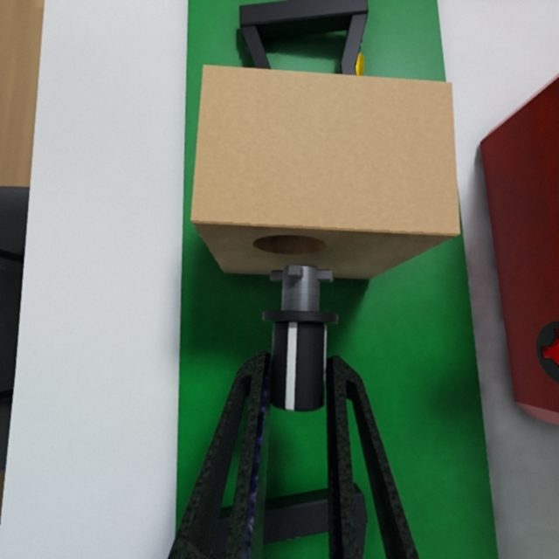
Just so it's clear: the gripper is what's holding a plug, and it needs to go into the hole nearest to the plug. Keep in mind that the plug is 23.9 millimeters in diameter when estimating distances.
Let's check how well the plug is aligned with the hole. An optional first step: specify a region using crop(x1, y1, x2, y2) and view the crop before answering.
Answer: crop(170, 190, 410, 430)
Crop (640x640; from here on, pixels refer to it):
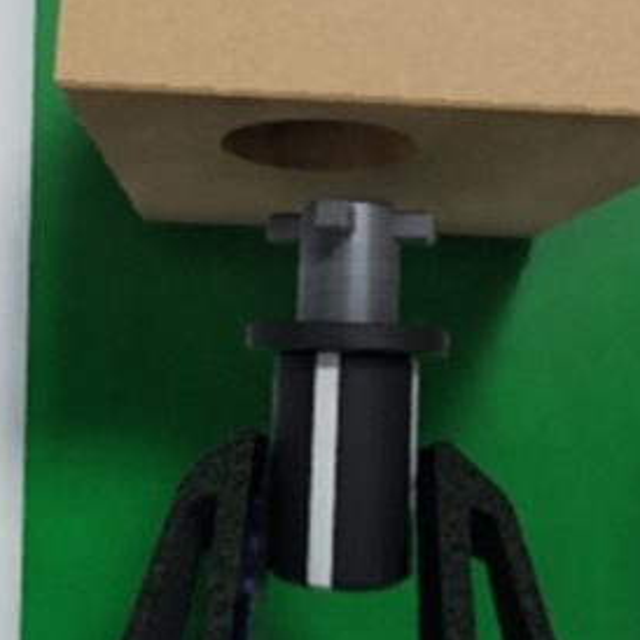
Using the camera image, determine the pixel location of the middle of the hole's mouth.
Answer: (319, 147)
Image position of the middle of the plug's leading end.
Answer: (351, 204)
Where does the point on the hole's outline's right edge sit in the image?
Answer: (418, 150)
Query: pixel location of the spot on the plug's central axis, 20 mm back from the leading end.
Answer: (345, 368)
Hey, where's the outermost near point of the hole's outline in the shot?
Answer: (317, 118)
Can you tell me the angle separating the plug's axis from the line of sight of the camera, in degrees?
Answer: 79
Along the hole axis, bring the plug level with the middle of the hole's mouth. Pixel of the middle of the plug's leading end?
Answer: (352, 148)
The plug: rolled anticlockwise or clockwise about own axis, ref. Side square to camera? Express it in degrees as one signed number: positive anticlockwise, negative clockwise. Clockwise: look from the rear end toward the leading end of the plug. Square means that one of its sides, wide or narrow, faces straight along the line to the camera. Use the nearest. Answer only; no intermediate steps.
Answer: -31
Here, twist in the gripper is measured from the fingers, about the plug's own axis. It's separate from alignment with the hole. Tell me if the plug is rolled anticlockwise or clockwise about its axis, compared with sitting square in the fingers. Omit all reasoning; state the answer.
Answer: Clockwise
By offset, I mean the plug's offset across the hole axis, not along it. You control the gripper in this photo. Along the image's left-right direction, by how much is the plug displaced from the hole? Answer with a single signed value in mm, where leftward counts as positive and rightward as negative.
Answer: -4.2 mm
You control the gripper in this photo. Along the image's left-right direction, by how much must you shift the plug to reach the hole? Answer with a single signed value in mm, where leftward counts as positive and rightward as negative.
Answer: +4.2 mm
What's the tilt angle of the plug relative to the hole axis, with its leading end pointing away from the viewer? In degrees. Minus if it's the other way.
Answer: 0
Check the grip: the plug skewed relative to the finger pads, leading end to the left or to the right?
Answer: Right
